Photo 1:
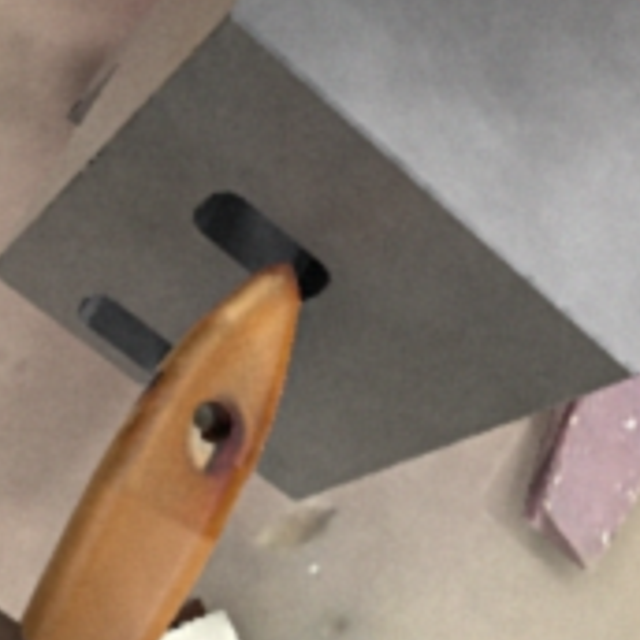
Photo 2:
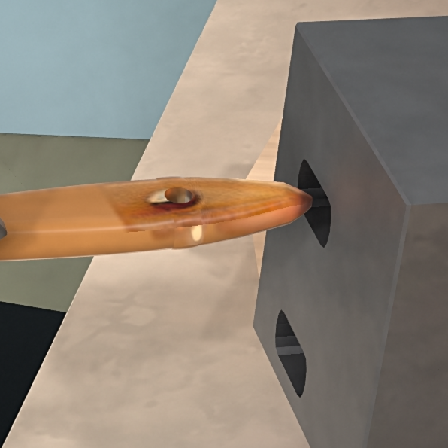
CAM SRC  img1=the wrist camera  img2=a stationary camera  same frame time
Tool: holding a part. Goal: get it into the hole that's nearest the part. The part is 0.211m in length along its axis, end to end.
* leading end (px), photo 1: (285, 267)
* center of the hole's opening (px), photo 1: (261, 248)
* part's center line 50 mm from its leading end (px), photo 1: (142, 530)
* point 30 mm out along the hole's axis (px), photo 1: (181, 396)
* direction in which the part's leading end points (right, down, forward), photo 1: [0.45, -0.83, 0.35]
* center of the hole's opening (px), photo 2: (313, 202)
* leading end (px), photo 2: (311, 201)
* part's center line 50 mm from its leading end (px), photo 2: (100, 219)
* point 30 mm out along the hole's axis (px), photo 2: (190, 210)
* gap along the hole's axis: 2.4 mm
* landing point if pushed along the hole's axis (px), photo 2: (320, 200)
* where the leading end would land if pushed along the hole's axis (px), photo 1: (291, 256)
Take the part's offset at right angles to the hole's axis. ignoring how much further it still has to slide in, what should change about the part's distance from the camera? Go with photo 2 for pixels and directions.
make it farther
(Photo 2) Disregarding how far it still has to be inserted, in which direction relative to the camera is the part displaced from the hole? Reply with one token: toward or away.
toward
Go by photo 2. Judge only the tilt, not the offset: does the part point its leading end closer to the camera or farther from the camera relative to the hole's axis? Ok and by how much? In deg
closer, 1°
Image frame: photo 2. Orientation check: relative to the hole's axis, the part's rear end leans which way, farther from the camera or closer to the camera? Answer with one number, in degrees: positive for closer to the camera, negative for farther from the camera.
-1
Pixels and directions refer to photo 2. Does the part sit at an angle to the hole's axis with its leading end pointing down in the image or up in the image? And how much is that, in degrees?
up, 1°
